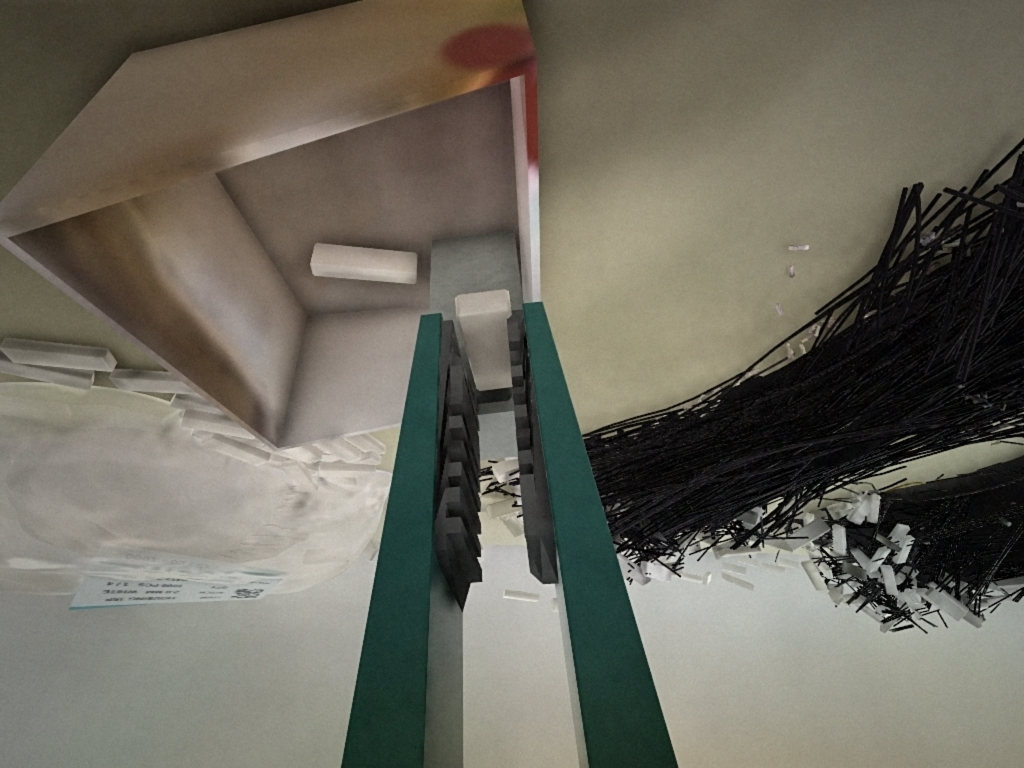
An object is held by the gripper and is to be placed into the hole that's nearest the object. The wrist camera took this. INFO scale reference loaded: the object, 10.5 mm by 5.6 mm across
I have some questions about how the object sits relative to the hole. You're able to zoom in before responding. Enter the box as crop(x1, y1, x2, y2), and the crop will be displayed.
crop(400, 220, 590, 410)
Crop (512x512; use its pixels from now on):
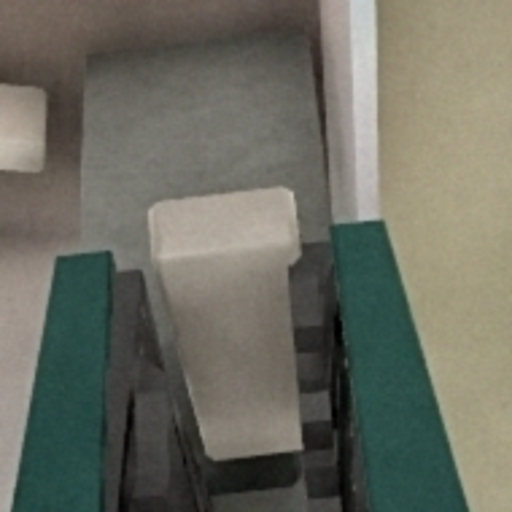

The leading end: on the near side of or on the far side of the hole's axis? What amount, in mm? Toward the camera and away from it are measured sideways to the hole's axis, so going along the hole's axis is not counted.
Far side, 1.8 mm

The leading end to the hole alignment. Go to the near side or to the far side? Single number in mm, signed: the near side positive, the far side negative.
1.8

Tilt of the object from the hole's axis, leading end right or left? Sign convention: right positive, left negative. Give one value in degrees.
-1

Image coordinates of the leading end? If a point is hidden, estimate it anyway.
(261, 431)

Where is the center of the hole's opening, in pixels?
(236, 460)

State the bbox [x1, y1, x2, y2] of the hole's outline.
[173, 422, 302, 500]

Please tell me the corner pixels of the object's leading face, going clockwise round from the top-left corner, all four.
(203, 412), (313, 399), (320, 451), (208, 465)

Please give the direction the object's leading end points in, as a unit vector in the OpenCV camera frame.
[0.05, 0.45, 0.89]

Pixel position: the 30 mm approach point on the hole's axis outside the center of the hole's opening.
(182, 247)

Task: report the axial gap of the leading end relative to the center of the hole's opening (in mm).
1.1 mm

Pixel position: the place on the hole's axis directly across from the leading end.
(235, 454)

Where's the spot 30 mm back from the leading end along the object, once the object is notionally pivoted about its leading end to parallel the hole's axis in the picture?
(214, 210)

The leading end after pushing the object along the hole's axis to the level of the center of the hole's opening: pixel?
(262, 438)
